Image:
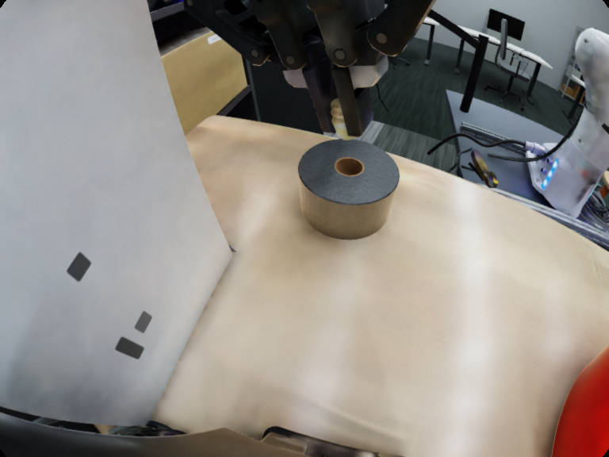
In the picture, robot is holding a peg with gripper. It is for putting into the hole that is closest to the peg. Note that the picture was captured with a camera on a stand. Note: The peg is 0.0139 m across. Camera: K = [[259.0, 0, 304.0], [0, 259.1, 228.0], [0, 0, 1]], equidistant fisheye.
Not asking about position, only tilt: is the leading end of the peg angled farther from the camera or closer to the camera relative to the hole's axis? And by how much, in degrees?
13° farther
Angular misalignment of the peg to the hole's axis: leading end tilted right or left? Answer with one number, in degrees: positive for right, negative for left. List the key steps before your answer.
Leading end at (349, 131)
20 mm back along its center line: (339, 103)
If it were straight, that would be at (352, 98)
The difference has a component of 12.6 px left
At about 2.05 px/mm, that's 12.6 / 2.05 = 6.1 mm
Its back end leans asin(6.1 / 20) = 18° that way, so its leading end points right
So: 18
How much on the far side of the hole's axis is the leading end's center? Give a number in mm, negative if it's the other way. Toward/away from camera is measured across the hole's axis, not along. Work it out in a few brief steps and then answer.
Leading end at (349, 131), hole at (349, 166)
Gap along the axis ≈ 16.9 mm
Pushed straight in, it lands at (347, 156)
Its miss has a component of 9.8 px farther from the camera
Scale that way ≈ 1.08 px/mm
Offset = 9.8 / 1.08 = 9.1 mm
So: 9.1
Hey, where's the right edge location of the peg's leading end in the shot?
(362, 130)
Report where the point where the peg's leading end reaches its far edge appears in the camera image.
(349, 123)
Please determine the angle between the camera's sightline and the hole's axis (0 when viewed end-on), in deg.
51
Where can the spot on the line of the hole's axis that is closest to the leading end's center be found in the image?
(351, 141)
